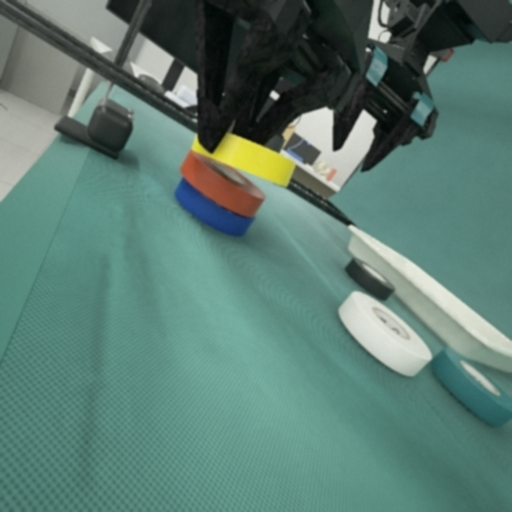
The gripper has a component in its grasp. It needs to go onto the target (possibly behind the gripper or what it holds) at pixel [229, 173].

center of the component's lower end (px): (239, 169)
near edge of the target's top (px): (225, 179)
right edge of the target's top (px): (266, 197)
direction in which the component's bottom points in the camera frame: [-0.36, 0.91, 0.23]
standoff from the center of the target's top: 11 mm
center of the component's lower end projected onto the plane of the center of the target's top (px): (232, 181)
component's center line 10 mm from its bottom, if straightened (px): (247, 157)
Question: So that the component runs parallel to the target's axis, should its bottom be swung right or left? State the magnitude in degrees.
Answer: 12° left
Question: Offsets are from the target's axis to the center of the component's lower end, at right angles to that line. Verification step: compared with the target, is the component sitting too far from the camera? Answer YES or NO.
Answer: NO
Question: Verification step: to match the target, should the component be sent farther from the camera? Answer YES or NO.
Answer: YES
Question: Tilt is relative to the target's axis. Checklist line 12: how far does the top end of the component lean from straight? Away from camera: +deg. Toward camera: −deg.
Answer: 7°
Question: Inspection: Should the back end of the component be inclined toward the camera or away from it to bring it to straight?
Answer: The back end should be inclined 7° toward the camera.
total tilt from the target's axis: 14°
